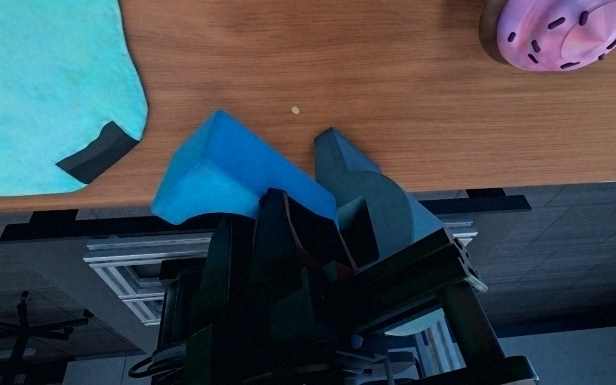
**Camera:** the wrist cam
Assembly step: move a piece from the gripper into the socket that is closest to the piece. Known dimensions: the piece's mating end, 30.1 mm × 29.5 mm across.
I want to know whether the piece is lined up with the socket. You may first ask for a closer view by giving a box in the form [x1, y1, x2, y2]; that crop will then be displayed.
[100, 60, 400, 360]
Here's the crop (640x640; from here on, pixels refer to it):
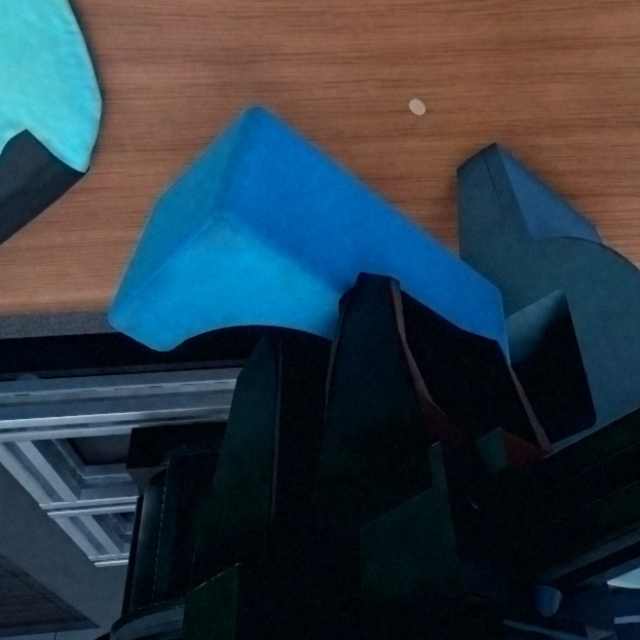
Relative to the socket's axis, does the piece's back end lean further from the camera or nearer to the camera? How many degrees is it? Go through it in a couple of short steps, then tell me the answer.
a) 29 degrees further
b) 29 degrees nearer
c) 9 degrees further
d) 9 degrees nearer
If it were straight, the piece would be seen about 45° from end-on
It's seen about 54° from end-on
Its back end leans 54 - 45 = 9° further from the camera, so its leading end points nearer to the camera
So: c
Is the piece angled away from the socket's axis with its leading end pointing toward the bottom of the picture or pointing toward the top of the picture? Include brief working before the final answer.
Leading end at (452, 384)
50 mm back along its center line: (235, 232)
If it were straight, that would be at (229, 278)
The difference has a component of 44.0 px toward the top of the picture
At about 6.73 px/mm, that's 44.0 / 6.73 = 6.5 mm
Its back end leans asin(6.5 / 50) = 7° that way, so its leading end points toward the bottom of the picture
So: down
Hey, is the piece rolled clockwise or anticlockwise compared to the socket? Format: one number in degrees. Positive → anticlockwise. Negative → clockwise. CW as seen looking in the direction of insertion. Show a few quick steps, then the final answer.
Across its leading end, its midline runs from (398, 418) to (512, 347)
Matched to the socket, that would run from (398, 414) to (513, 352)
So it's rolled about 5° anticlockwise
So: 5
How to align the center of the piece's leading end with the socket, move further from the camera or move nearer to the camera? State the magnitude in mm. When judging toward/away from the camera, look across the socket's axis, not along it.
0.1 mm nearer
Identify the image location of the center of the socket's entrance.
(516, 382)
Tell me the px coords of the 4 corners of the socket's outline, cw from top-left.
(451, 348), (563, 286), (598, 424), (468, 480)
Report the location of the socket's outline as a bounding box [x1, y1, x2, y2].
[451, 286, 598, 480]
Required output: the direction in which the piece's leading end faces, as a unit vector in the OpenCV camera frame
[0.67, 0.54, 0.51]
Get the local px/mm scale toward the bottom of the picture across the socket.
5.0
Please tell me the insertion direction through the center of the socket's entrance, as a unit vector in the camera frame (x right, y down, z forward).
[0.65, 0.39, 0.65]
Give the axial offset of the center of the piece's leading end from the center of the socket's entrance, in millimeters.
15.8
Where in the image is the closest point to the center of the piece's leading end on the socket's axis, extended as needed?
(467, 356)
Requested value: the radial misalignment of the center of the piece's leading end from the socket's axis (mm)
6.0
